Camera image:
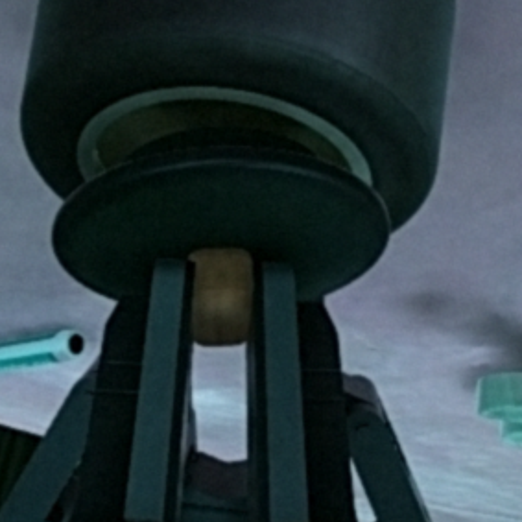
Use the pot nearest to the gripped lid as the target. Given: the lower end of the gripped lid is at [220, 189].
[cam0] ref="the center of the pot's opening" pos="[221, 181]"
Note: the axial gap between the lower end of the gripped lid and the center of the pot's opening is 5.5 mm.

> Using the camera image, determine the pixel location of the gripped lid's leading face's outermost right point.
[326, 190]
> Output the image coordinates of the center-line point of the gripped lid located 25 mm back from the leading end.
[224, 317]
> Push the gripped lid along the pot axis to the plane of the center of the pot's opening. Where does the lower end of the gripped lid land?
[223, 165]
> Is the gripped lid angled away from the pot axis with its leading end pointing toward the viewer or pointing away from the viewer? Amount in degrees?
Away, 1°
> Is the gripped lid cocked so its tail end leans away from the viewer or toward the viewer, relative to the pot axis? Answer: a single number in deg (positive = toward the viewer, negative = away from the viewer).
1
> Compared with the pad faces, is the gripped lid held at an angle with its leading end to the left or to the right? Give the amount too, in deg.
Left, 3°
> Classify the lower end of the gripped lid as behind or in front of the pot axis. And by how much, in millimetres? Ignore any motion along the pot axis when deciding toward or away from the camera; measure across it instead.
In front, 6.1 mm
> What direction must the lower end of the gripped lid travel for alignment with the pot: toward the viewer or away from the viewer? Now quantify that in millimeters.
Away, 6.1 mm
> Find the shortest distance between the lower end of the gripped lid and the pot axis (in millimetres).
6.1 mm
